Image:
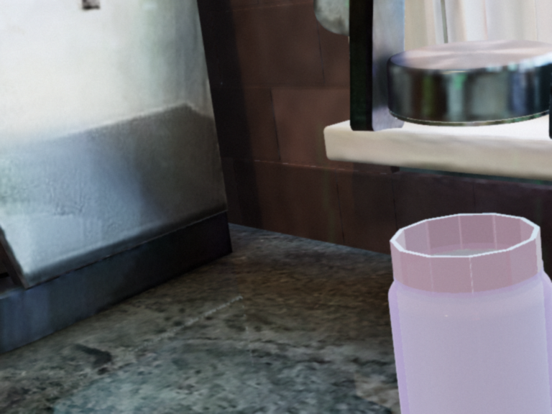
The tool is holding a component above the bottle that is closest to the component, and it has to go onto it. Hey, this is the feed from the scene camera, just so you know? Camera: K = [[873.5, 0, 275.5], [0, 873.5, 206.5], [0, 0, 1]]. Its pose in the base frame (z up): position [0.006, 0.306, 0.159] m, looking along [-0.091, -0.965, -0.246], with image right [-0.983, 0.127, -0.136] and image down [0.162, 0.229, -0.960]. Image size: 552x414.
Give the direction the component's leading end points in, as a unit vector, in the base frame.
[0.03, -0.08, -1.00]
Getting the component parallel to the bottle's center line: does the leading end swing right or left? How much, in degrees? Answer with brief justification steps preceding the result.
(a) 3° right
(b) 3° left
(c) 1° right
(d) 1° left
Leading end at [474, 106]
10 mm back along its center line: [473, 68]
If it were straight, that would be at [471, 68]
The difference has a component of 2.1 px right
At about 3.98 px/mm, that's 2.1 / 3.98 = 0.5 mm
Its tail end leans asin(0.5 / 10) = 3° that way, so its leading end points left
So: a
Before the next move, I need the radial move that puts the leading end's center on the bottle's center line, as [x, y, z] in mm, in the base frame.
[7.7, 5.8, 0.0]
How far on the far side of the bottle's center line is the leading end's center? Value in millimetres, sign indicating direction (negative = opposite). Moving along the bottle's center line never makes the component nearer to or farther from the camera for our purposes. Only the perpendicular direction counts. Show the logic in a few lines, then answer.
Leading end at [474, 106], bottle at [463, 233]
Gap along the axis ≈ 32.1 mm
Pushed straight on, it lands at [484, 223]
Its miss has a component of 8.7 px away from the camera
Scale that way ≈ 1.1 px/mm
Offset = 8.7 / 1.1 = 7.9 mm
So: 7.9
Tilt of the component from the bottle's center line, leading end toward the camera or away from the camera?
away
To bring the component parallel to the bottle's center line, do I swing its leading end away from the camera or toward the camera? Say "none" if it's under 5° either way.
none
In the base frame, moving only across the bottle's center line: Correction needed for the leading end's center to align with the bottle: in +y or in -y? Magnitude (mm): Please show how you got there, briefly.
Move right ≈ -5.4 mm, along [-0.95, 0.32, 0.00]
Move away from the camera ≈ -7.9 mm, along [-0.32, -0.95, 0.00]
y: -5.4 × 0.32 + -7.9 × -0.95 = 5.8 mm
So: +y, 5.8 mm
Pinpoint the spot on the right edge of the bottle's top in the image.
[539, 228]
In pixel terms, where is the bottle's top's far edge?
[462, 213]
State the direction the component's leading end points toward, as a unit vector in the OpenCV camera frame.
[0.10, 0.94, 0.32]
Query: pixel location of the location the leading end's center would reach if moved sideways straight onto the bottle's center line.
[453, 113]
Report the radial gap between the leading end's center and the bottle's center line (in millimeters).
9.6 mm
